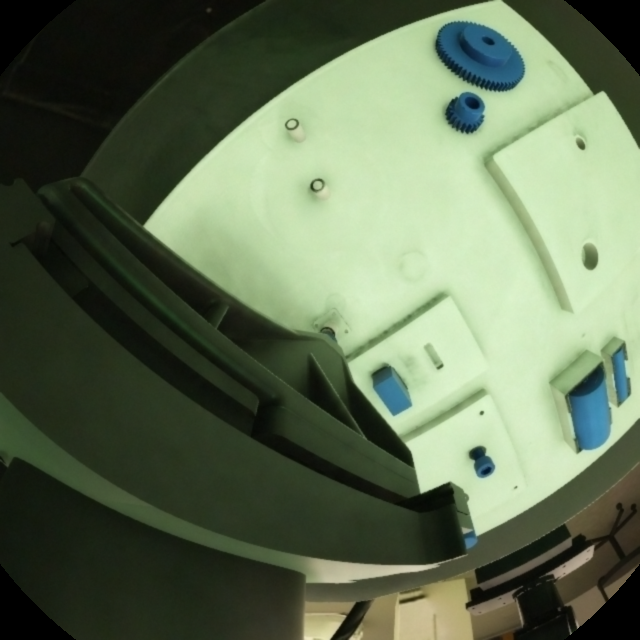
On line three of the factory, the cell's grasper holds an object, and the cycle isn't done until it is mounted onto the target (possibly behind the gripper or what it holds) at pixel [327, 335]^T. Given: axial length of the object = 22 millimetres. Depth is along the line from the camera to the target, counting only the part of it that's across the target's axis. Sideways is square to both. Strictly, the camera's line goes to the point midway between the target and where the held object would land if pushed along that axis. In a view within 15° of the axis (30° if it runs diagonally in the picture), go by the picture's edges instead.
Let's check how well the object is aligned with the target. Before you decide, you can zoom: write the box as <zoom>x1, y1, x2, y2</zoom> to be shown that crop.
<zoom>280, 300, 380, 400</zoom>
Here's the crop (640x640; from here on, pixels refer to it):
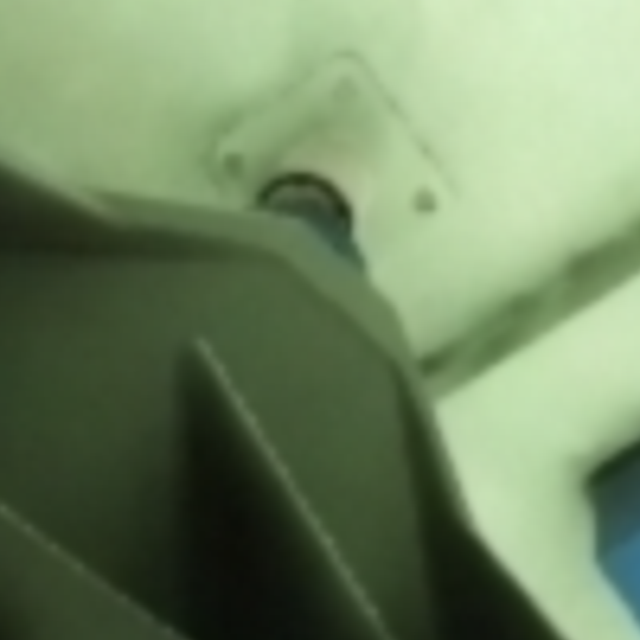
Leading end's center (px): [284, 283]
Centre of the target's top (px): [302, 224]
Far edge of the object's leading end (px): [244, 351]
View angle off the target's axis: 17°
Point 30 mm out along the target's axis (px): [230, 342]
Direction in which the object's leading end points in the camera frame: [0.24, -0.28, 0.93]
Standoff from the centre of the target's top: 2.7 mm
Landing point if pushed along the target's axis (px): [289, 274]
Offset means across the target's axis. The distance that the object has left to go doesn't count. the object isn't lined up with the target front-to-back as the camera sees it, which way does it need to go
forward, toward the camera
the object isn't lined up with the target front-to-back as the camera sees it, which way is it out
back, away from the camera
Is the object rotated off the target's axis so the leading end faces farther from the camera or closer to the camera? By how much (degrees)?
Unclear from this view: somewhere between 16° closer and 13° farther. A closer look or another angle would help.
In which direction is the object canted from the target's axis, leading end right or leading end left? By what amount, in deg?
Can't tell exactly from this view: probably between 17° left and 11° right. A closer look or another angle would help.
